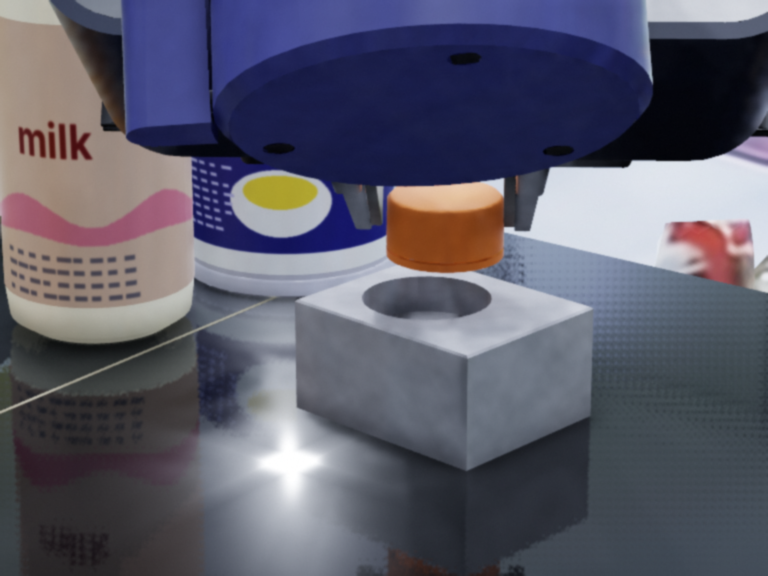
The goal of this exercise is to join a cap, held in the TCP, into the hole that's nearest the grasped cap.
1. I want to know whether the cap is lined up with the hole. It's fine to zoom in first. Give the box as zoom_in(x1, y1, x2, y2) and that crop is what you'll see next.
zoom_in(280, 90, 590, 400)
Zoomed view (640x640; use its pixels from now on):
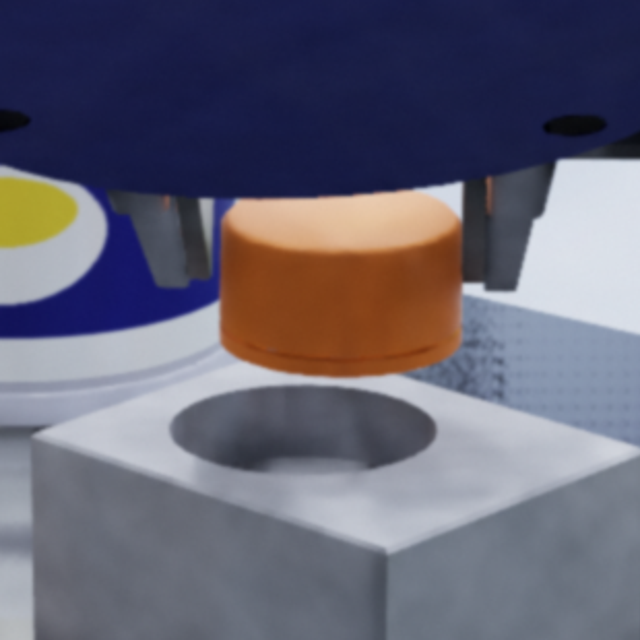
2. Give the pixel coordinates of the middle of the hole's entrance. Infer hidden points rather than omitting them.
(303, 428)
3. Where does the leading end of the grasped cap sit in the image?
(340, 341)
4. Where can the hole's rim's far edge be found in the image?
(303, 384)
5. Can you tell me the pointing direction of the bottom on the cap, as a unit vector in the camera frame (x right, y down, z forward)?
[0.00, 0.94, 0.33]
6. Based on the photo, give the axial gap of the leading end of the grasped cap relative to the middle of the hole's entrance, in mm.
13 mm
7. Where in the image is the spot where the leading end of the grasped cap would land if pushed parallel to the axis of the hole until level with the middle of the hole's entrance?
(339, 431)
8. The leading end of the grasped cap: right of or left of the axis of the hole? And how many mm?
Right, 5 mm
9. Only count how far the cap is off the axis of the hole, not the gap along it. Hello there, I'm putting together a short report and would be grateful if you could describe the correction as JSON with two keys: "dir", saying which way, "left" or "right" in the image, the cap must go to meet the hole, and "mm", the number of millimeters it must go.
{"dir": "left", "mm": 5}
